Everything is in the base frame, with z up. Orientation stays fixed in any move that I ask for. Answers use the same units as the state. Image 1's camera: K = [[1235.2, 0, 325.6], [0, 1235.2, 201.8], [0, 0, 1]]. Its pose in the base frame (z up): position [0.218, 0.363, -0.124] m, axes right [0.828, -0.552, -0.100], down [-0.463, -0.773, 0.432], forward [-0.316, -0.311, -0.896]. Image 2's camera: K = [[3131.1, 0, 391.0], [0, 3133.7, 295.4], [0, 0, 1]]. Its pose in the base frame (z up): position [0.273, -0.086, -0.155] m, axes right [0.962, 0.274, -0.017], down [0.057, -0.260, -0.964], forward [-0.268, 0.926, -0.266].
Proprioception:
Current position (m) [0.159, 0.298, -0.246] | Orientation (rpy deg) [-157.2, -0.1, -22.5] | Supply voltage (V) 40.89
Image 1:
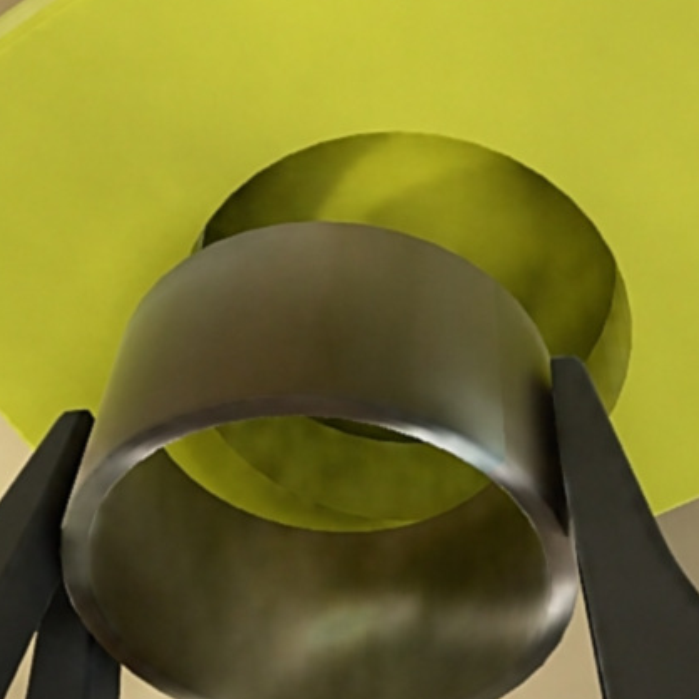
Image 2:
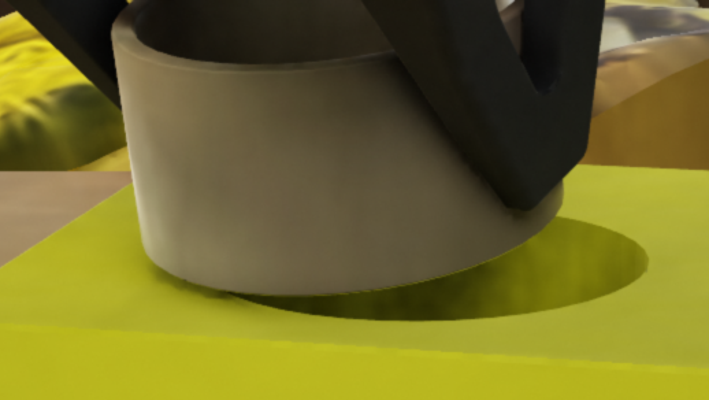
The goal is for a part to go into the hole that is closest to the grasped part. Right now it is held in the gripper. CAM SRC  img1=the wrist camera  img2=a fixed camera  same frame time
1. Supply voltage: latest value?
40.89 V
